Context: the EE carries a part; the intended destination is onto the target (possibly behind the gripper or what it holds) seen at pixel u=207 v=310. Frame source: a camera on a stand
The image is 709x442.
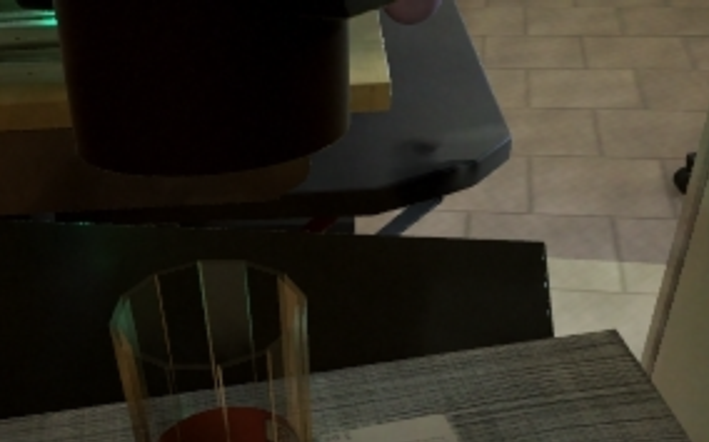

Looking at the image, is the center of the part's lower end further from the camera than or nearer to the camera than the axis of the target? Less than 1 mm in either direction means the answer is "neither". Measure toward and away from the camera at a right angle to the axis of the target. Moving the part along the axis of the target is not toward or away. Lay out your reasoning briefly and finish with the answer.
Leading end at [213, 133], target at [207, 310]
Gap along the axis ≈ 32.0 mm
Pushed straight on, it lands at [234, 320]
Its miss has a component of 13.6 px nearer to the camera
Scale that way ≈ 3.38 px/mm
Offset = 13.6 / 3.38 = 4.0 mm
So: nearer

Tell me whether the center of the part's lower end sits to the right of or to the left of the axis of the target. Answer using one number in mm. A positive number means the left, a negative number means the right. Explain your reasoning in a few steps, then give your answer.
Leading end at [213, 133], target at [207, 310]
Gap along the axis ≈ 32.0 mm
Pushed straight on, it lands at [234, 320]
Its miss has a component of 25.6 px to the right
Scale that way ≈ 6.02 px/mm
Offset = 25.6 / 6.02 = 4.3 mm
So: -4.3

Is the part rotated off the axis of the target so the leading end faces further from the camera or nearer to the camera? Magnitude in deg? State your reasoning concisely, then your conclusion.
Leading end at [213, 133]
10 mm back along its center line: [205, 59]
If it were straight, that would be at [205, 62]
The difference has a component of 3.5 px further from the camera
At about 2.52 px/mm, that's 3.5 / 2.52 = 1.4 mm
Its rear end leans asin(1.4 / 10) = 8° that way, so its leading end points nearer to the camera
So: nearer, 8°
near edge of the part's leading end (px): [221, 175]
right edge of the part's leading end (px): [349, 119]
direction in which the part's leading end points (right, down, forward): [0.07, 0.84, 0.53]
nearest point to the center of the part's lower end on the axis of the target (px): [182, 125]
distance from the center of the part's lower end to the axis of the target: 5.9 mm
